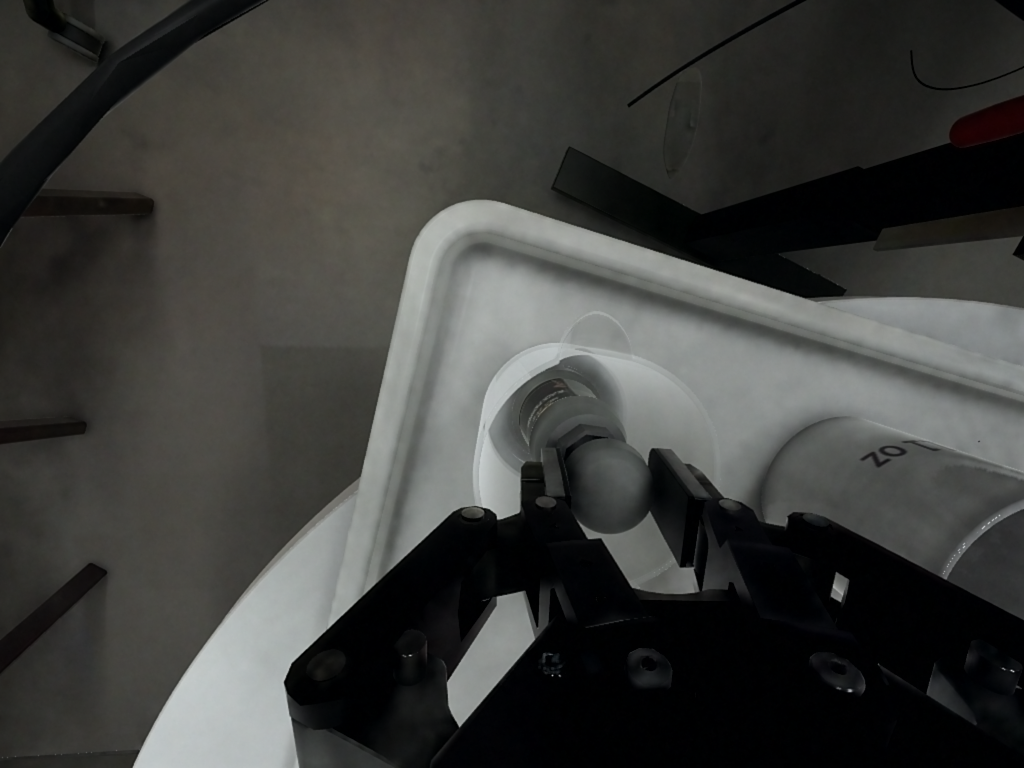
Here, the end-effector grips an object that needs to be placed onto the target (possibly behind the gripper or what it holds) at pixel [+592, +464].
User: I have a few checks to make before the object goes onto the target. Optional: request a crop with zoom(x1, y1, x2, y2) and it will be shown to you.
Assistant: zoom(510, 380, 680, 550)
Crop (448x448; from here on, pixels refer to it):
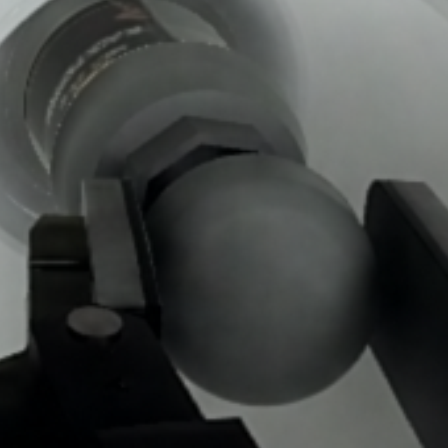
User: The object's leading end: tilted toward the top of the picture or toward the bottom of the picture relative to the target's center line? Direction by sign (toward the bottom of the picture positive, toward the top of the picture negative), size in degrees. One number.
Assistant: 7
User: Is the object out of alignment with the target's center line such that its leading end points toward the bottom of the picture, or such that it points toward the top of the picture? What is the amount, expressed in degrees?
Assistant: 7° down
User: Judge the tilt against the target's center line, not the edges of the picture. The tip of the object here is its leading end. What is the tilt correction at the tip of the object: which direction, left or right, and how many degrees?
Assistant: Left, 5°
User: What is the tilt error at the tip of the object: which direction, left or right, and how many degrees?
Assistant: Right, 5°
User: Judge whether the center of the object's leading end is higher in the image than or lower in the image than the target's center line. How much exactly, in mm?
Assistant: 5.1 mm lower
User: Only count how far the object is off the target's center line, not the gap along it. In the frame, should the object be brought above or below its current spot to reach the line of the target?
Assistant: Above
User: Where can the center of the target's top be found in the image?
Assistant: (216, 221)
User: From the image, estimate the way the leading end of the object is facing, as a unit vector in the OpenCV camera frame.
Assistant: [0.00, -0.07, 1.00]
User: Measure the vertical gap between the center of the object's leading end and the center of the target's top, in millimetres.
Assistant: 5.1
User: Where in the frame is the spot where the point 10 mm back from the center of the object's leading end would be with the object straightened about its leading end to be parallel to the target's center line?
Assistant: (273, 305)
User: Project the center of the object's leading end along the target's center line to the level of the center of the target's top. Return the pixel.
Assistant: (239, 257)
